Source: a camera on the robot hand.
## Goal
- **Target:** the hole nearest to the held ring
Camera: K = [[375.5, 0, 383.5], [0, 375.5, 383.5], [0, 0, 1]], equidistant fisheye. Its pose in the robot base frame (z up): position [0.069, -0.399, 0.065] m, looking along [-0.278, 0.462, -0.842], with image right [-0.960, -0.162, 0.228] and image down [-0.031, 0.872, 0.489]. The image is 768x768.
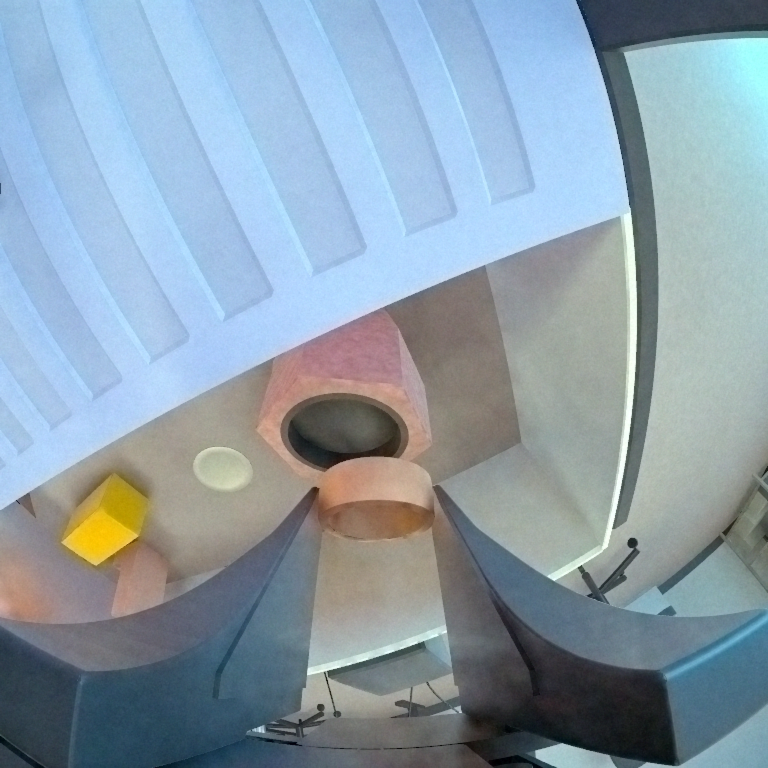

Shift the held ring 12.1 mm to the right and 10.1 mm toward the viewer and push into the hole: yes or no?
No. That move goes the wrong way. Swing the held ring's rear end 5° toward the viewer, pivoting on its leading end. Move the held ring 12.1 mm to the left and 10.1 mm toward the viewer. Then slide it straight in.

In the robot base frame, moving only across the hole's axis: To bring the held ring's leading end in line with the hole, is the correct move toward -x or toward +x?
+x

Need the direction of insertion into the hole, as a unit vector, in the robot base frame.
[-0.17, -0.24, -0.96]

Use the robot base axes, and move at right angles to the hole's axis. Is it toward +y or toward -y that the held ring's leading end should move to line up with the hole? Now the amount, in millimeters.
8.4 mm -y

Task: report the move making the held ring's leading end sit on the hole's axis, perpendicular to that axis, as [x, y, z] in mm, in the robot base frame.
[13.3, -8.4, -0.2]
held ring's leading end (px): (375, 484)
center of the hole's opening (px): (344, 439)
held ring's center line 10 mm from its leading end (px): (376, 509)
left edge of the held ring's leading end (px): (320, 483)
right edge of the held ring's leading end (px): (430, 484)
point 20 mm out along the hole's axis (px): (341, 485)
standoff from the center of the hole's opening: 13.0 mm
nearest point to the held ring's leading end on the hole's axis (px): (342, 468)
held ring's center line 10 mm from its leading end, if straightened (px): (376, 508)
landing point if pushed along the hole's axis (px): (375, 456)
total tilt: 5°
